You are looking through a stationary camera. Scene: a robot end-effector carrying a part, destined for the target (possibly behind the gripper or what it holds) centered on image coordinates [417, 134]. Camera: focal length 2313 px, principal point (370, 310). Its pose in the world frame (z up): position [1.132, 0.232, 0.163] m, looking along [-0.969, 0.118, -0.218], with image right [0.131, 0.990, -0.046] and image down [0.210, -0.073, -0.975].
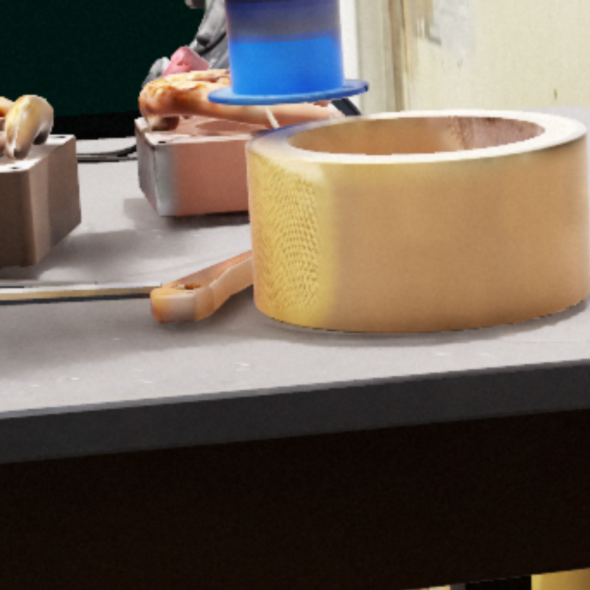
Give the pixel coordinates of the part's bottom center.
(289, 94)
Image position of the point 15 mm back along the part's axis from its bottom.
(285, 46)
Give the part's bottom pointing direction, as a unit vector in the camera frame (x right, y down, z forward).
[0.06, 0.98, 0.21]
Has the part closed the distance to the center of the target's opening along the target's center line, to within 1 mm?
no
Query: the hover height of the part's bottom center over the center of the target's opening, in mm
12.0
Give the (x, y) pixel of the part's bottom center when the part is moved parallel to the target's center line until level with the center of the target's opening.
(291, 133)
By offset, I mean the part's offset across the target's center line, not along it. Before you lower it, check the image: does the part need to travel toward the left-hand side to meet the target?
No
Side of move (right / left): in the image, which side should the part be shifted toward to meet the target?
Right
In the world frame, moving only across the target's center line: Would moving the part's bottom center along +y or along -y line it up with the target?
+y
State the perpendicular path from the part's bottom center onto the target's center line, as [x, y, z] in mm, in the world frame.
[19.5, 36.6, 0.0]
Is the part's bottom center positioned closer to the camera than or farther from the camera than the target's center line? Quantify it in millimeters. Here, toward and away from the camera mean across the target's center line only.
Unclear from this view: probably between 4.0 mm farther and 19.0 mm farther. A closer look or another angle would help.
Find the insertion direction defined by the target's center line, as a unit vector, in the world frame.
[0.00, 0.00, -1.00]
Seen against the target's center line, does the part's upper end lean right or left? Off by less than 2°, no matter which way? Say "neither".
neither
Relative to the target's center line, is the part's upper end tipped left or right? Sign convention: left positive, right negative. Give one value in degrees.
1
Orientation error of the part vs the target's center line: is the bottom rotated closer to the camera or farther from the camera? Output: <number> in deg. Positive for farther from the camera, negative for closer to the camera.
0
